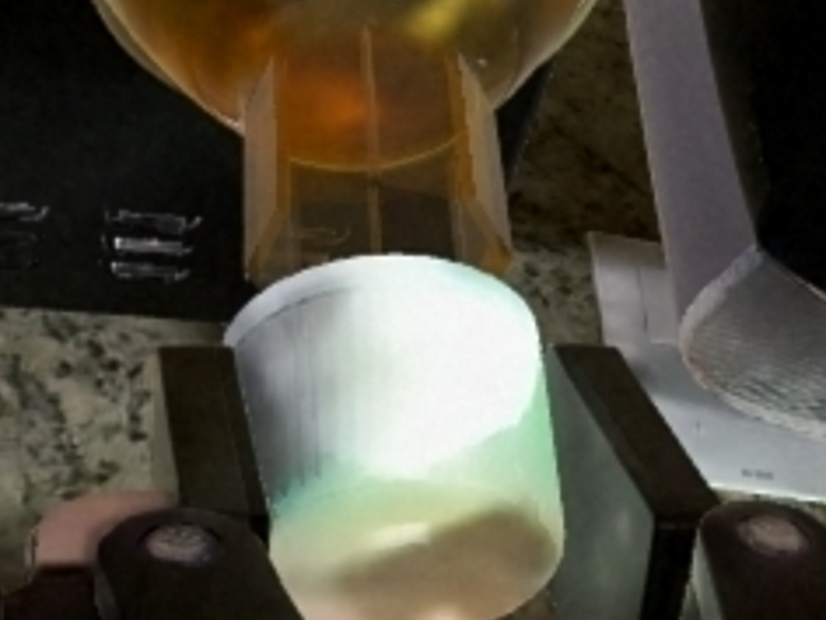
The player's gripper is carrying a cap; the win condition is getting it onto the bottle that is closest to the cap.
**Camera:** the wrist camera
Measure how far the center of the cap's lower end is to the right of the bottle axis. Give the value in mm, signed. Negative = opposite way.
-0.6
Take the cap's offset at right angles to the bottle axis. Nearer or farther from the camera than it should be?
farther
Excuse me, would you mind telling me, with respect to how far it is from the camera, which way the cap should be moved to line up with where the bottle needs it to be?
Nearer the camera
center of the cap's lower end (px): (379, 353)
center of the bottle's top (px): (378, 265)
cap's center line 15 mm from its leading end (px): (387, 481)
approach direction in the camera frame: [0.02, -0.83, 0.55]
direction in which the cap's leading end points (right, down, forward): [0.02, -0.84, 0.54]
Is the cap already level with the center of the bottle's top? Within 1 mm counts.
no
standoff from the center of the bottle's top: 7.8 mm
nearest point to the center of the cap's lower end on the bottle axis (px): (383, 326)
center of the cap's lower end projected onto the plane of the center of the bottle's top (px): (374, 292)
